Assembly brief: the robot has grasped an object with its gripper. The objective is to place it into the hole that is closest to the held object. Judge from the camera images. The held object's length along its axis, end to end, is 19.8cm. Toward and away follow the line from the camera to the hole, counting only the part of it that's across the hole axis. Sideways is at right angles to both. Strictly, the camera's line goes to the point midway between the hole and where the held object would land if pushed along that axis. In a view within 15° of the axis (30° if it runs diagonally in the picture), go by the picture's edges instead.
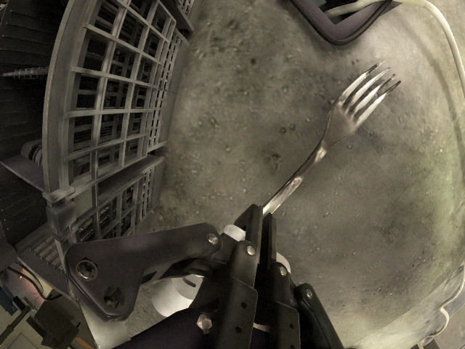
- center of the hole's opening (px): (189, 282)
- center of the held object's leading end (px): (196, 275)
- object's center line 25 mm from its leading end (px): (214, 259)
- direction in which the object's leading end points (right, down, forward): [-0.62, 0.74, 0.28]
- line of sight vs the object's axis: 46.3 degrees
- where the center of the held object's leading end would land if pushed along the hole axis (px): (186, 284)
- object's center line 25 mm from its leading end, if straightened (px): (214, 259)
